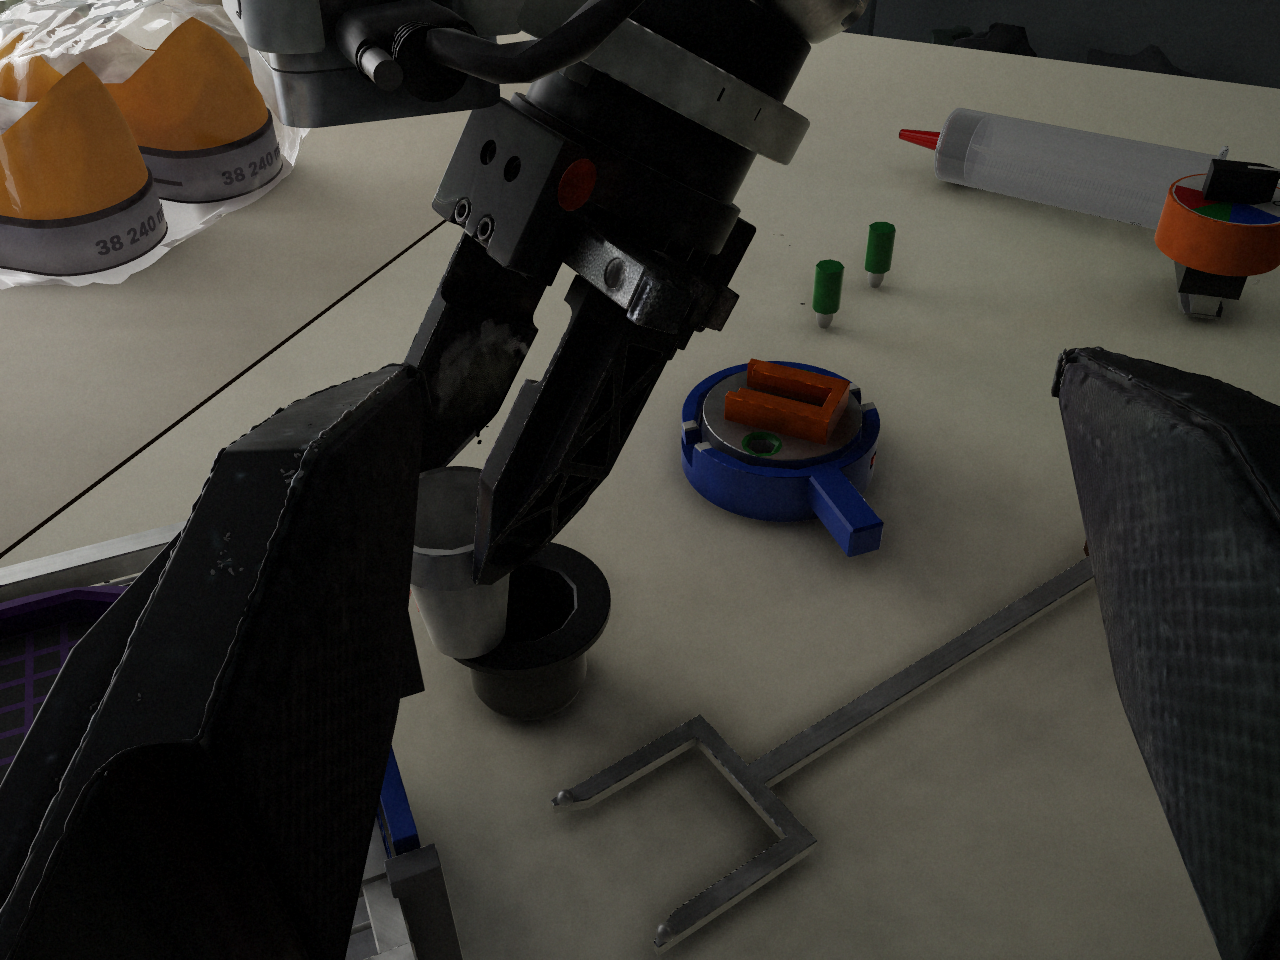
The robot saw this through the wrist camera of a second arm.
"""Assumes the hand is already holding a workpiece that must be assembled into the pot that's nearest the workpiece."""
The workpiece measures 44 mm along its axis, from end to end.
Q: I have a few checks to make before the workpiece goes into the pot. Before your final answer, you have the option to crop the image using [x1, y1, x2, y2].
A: [280, 450, 640, 810]
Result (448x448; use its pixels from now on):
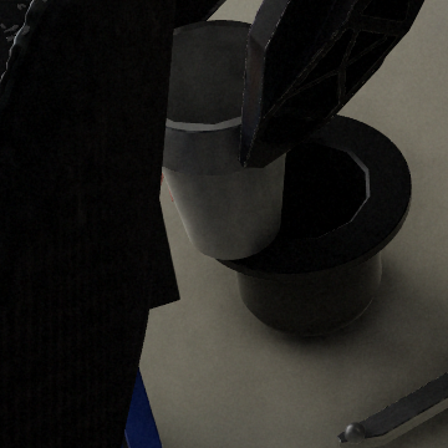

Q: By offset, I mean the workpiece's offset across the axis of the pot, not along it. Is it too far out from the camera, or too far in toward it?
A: Too far in toward the camera, 9.5 mm.

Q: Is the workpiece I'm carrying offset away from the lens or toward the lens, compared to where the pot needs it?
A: It's offset toward the lens.

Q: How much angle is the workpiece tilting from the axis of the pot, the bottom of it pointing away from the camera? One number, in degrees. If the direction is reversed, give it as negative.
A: 1.0
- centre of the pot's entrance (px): [299, 187]
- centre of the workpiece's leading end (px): [234, 224]
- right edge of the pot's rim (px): [367, 176]
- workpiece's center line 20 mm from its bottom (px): [224, 159]
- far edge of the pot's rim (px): [291, 140]
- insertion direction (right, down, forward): [0.02, 0.77, 0.64]
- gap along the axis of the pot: 1.2 mm
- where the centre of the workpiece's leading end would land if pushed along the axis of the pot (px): [234, 228]
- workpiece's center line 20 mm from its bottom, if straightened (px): [223, 158]
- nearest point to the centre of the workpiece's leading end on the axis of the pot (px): [298, 183]
